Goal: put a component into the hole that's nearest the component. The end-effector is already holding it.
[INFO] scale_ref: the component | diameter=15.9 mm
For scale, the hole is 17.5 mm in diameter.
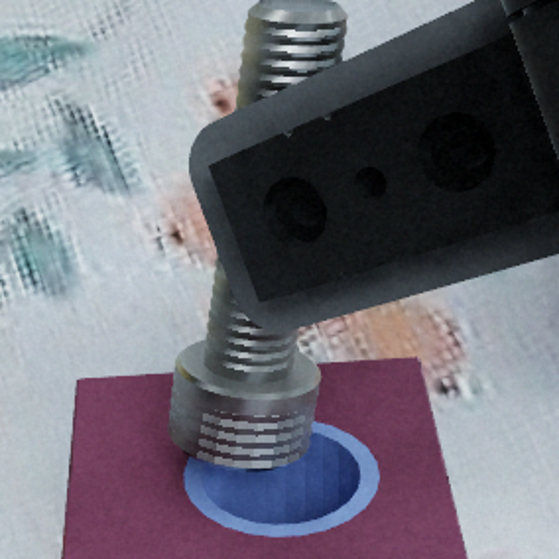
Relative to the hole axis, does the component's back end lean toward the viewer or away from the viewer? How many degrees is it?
Away, 10 deg
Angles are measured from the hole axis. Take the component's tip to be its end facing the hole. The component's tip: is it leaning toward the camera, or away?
toward
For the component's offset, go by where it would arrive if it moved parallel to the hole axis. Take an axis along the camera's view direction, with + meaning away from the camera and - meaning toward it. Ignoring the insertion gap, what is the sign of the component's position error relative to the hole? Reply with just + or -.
+
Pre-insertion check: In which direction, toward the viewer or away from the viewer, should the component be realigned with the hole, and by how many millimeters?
Toward the viewer, 2 mm
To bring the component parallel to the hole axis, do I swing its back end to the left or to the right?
Left
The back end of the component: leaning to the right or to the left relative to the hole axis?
Right
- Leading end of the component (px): (236, 441)
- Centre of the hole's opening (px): (279, 474)
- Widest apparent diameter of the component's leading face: 144 px
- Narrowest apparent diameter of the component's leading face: 64 px
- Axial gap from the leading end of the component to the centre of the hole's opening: 3 mm
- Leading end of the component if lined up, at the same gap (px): (278, 451)
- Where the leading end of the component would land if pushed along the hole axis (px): (238, 464)
